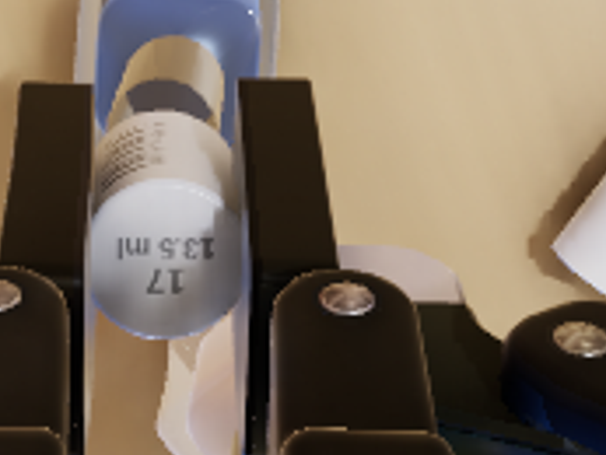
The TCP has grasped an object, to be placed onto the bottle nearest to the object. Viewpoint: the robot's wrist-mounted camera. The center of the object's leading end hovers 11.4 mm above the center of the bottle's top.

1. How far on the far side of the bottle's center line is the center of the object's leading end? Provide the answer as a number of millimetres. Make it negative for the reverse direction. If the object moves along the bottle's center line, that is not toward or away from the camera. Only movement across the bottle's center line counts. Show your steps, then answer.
Leading end at [162, 185], bottle at [161, 132]
Gap along the axis ≈ 11.4 mm
Pushed straight on, it lands at [168, 158]
Its miss has a component of 23.8 px away from the camera
Scale that way ≈ 8.21 px/mm
Offset = 23.8 / 8.21 = 2.9 mm
Answer: 2.9
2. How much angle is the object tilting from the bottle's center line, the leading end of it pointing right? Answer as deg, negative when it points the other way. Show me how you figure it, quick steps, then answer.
Leading end at [162, 185]
20 mm back along its center line: [164, 238]
If it were straight, that would be at [149, 240]
The difference has a component of 13.8 px right
At about 9.92 px/mm, that's 13.8 / 9.92 = 1.4 mm
Its rear end leans asin(1.4 / 20) = 4° that way, so its leading end points left
Answer: -4
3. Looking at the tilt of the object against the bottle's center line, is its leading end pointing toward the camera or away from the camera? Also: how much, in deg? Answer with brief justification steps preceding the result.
Leading end at [162, 185]
20 mm back along its center line: [164, 238]
If it were straight, that would be at [149, 240]
The difference has a component of 4.4 px toward the camera
At about 9.41 px/mm, that's 4.4 / 9.41 = 0.5 mm
Its rear end leans asin(0.5 / 20) = 1° that way, so its leading end points away from the camera
Answer: Away, 1 degree
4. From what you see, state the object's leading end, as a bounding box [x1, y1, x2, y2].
[85, 110, 238, 258]
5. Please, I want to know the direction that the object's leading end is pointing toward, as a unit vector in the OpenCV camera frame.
[0.02, -0.29, 0.96]
